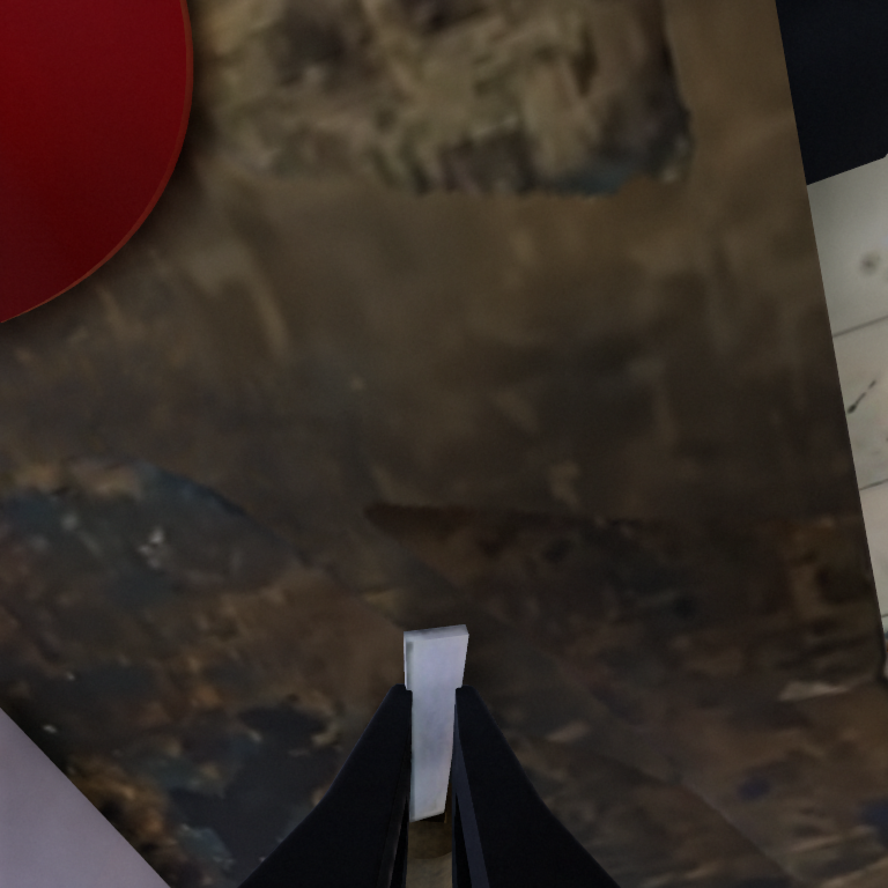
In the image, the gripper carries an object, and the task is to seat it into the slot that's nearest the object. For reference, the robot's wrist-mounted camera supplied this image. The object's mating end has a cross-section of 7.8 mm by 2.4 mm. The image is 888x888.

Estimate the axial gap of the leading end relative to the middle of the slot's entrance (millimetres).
1.7 mm
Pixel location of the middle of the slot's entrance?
(421, 812)
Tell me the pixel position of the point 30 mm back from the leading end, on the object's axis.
(433, 673)
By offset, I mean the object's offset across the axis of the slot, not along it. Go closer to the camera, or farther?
Farther.
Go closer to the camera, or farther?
Farther.
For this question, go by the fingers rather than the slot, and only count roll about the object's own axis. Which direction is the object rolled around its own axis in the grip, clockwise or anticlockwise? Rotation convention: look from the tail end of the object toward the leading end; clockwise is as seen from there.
Anticlockwise
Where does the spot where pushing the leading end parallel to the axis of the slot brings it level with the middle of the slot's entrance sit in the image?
(424, 821)
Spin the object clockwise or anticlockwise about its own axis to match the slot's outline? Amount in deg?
Clockwise, 11.9 degrees
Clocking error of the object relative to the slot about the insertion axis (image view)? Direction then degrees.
CCW 11.9 deg
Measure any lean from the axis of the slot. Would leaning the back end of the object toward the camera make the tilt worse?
Yes
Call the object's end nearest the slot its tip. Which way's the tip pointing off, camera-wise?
Away from the camera.
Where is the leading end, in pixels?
(425, 814)
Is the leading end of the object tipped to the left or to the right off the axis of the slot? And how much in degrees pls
Right, 3.2 degrees
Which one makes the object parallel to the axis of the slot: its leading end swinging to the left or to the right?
Left
